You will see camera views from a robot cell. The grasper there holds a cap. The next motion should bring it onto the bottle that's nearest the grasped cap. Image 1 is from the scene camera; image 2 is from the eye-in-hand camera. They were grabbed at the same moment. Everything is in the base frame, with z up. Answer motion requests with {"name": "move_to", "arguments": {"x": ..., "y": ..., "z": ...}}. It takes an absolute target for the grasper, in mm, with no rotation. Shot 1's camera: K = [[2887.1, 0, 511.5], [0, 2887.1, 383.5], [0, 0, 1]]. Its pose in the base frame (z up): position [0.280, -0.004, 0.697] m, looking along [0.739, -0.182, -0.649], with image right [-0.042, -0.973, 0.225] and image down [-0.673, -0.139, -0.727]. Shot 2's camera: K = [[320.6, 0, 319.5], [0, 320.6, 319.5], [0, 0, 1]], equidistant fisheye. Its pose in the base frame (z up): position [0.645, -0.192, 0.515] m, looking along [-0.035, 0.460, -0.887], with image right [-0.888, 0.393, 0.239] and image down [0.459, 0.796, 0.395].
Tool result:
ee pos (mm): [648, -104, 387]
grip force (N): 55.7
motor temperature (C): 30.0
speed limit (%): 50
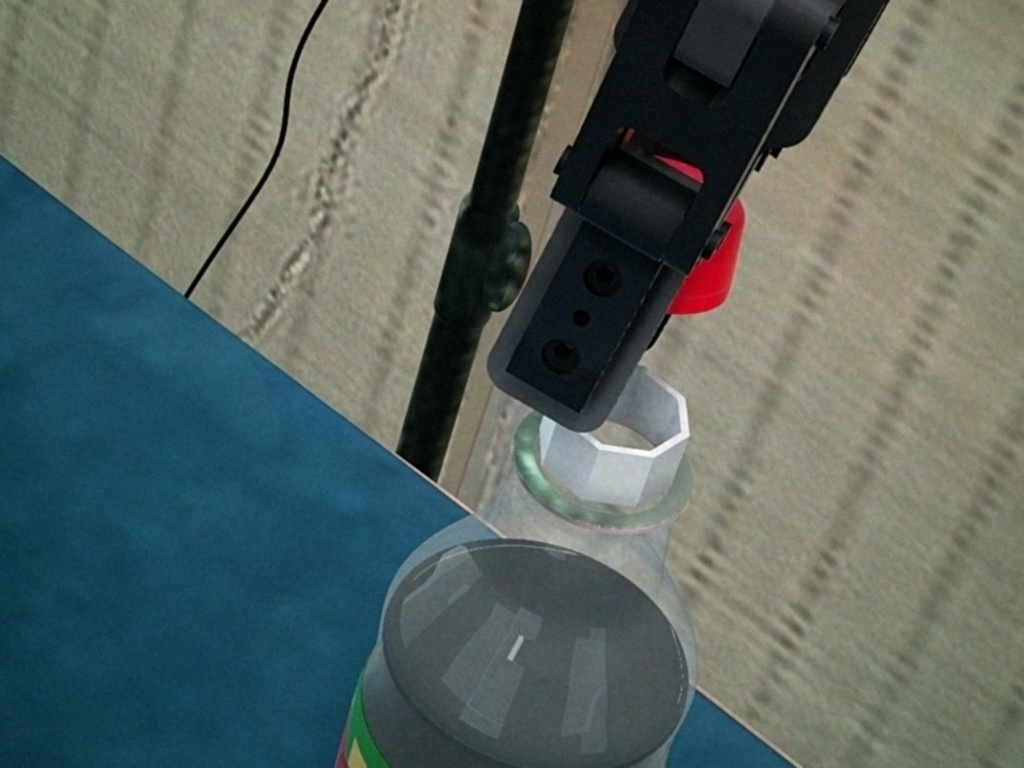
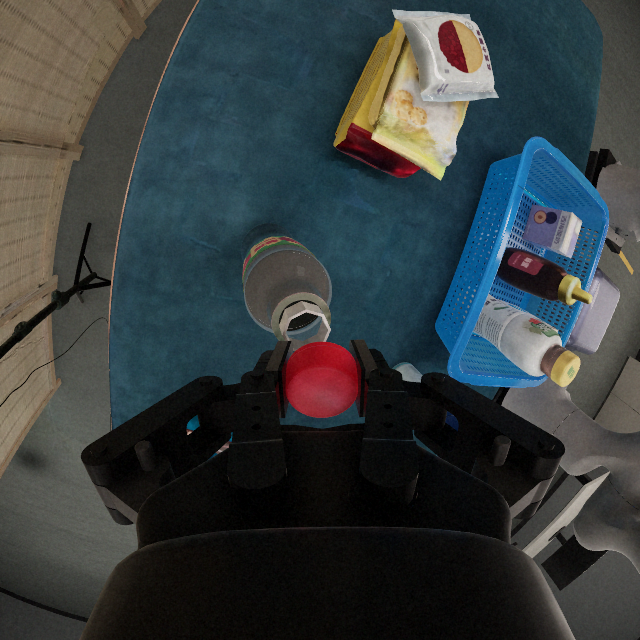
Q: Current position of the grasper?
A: [648, -104, 387]
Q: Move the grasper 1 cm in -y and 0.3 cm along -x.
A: {"name": "move_to", "arguments": {"x": 645, "y": -114, "z": 387}}
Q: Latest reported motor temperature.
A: 30.0 C
